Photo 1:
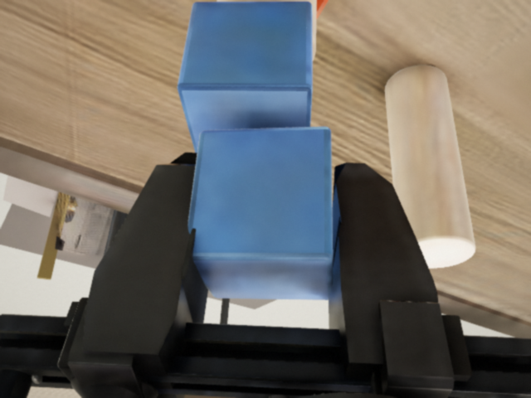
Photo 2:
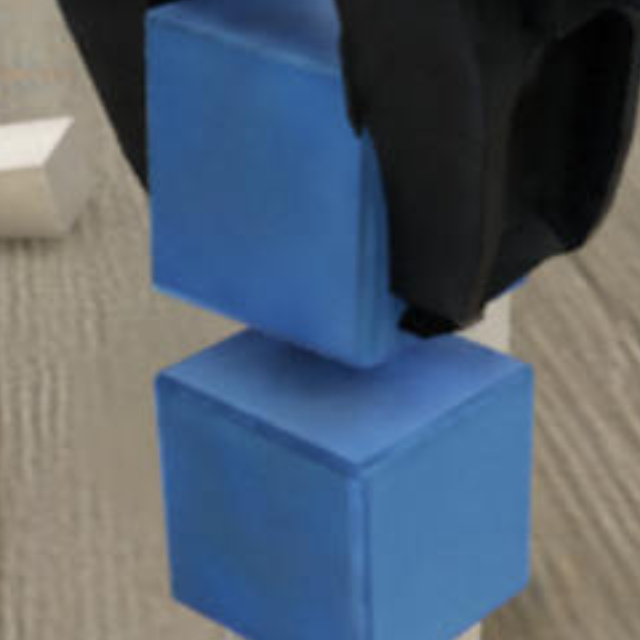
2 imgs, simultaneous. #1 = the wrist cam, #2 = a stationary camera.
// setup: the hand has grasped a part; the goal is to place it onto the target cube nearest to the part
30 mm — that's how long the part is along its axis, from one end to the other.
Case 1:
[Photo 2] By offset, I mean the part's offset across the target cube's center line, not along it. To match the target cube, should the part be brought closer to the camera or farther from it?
Closer

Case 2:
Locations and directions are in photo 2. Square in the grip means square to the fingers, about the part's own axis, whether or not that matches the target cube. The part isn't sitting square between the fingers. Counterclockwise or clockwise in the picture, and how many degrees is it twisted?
Counterclockwise, 6°

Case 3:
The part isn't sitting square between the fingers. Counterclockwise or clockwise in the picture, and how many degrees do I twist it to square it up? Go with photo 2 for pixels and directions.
Clockwise, 6°

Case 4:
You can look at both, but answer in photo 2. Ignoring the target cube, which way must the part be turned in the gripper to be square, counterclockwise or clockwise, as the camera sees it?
It must be turned clockwise in the gripper.

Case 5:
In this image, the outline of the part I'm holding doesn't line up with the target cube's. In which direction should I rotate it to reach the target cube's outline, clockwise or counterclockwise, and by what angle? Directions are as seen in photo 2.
Clockwise, 5°.

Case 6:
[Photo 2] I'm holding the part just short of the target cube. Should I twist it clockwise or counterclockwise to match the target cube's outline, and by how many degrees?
Clockwise, 5 degrees.

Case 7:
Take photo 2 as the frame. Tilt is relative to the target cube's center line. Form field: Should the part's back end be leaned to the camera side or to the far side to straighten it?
The back end should be leaned 2° to the camera side.

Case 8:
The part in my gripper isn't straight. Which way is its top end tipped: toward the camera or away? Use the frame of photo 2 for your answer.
Away from the camera.

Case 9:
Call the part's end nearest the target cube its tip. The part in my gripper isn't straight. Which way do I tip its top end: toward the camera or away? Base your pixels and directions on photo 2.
Toward the camera.

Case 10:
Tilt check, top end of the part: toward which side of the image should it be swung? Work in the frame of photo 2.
Left

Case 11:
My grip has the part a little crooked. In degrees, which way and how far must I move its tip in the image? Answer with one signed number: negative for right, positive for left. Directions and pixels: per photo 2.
-3°

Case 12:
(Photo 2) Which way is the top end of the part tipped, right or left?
It's tipped right.
